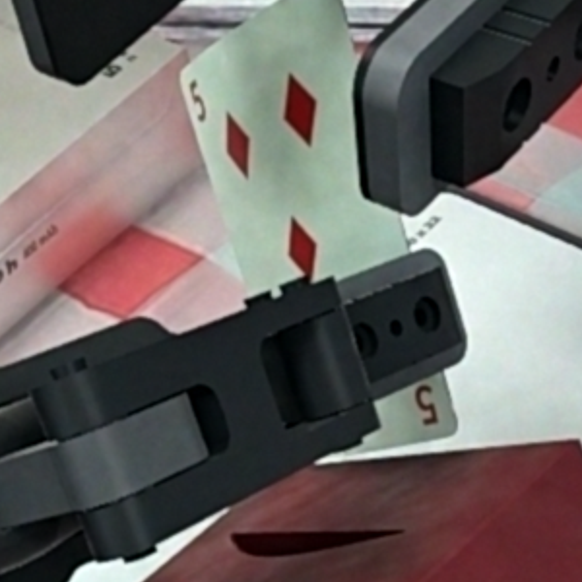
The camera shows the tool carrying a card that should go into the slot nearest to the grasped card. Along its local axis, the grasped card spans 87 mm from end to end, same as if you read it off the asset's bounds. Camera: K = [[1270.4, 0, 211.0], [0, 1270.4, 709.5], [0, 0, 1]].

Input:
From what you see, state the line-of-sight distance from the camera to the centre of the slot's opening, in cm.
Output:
26.4 cm
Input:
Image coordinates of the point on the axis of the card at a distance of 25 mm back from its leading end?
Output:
[333, 336]
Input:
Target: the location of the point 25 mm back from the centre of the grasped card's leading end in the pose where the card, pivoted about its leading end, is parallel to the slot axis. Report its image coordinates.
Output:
[313, 348]
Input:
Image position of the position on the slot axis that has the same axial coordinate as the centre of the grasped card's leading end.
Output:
[286, 528]
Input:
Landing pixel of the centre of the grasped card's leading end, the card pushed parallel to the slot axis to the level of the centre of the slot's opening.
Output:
[376, 466]
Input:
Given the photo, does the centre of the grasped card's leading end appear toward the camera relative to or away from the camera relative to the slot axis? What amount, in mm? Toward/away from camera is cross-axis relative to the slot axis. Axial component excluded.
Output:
17.8 mm away
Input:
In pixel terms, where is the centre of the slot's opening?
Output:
[295, 544]
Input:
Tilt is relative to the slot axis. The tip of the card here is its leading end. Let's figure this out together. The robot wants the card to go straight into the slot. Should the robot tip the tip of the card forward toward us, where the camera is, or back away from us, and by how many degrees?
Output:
Back away from us, 10 degrees.
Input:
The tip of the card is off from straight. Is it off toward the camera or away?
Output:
toward
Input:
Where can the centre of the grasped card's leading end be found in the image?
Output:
[368, 451]
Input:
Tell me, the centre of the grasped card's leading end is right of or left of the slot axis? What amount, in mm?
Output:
22.5 mm right
